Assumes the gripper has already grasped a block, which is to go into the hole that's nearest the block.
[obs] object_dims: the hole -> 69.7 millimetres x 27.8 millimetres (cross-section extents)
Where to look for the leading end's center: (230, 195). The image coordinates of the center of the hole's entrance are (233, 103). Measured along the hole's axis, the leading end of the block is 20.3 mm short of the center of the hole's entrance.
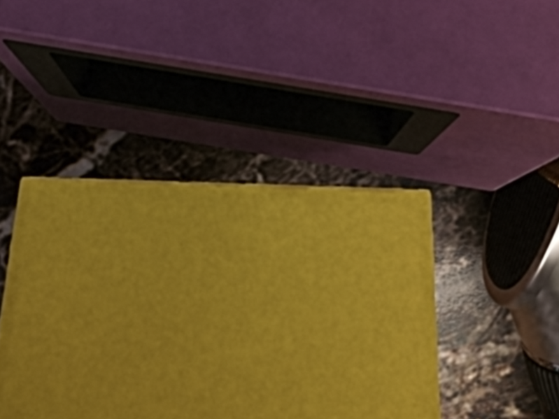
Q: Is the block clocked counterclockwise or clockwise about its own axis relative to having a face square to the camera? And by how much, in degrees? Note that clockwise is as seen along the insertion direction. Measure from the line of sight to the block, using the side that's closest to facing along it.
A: counterclockwise, 2°
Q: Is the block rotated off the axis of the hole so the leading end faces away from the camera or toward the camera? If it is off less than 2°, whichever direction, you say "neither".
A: neither
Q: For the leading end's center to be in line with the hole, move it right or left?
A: left
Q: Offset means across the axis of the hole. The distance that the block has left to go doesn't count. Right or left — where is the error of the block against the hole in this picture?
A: Right
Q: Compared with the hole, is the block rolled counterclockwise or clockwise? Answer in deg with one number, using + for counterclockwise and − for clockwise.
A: 0
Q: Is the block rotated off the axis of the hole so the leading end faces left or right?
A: left
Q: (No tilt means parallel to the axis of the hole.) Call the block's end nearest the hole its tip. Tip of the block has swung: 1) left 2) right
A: 1
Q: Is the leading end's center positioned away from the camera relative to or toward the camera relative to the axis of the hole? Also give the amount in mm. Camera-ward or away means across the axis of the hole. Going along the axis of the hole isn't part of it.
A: toward, 9.3 mm
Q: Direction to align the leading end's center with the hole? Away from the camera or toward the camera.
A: away
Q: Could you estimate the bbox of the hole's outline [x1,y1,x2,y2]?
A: [47, 51, 415, 146]
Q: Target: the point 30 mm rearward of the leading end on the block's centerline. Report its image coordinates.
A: (221, 370)
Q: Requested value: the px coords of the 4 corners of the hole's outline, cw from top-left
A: (47, 51), (415, 111), (387, 146), (80, 96)
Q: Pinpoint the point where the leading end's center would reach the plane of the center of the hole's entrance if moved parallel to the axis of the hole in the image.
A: (248, 92)
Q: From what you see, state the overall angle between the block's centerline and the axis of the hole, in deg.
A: 7°
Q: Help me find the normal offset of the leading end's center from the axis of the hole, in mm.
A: 9.7 mm
